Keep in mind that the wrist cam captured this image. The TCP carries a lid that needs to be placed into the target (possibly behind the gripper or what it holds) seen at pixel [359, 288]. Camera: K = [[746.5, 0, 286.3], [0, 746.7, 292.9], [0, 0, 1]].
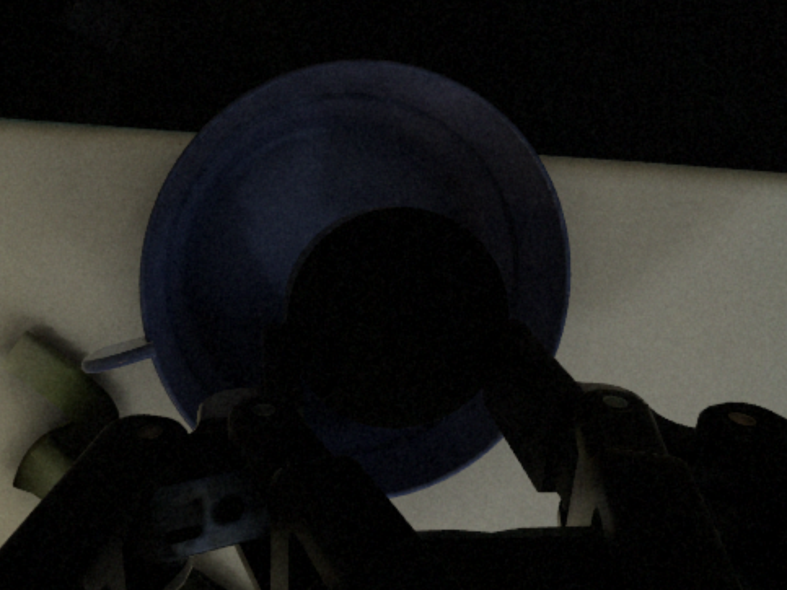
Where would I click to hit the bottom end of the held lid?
(385, 310)
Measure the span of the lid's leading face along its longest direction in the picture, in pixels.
207 px
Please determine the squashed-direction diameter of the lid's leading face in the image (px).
200 px
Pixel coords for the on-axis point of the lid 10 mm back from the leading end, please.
(394, 317)
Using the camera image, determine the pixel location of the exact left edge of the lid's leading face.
(282, 311)
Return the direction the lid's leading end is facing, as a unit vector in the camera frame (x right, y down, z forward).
[-0.07, -0.12, 0.99]
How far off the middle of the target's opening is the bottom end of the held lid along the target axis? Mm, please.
Can't tell exactly when looking along the axis: probably 0 to 15 mm. A look from the side would settle it.
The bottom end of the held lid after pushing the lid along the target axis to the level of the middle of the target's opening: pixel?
(382, 308)
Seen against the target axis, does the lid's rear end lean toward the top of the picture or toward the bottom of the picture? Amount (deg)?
Down, 1°
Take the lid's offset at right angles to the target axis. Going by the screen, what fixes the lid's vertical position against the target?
Bring it higher
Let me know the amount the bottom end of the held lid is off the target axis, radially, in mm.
7 mm
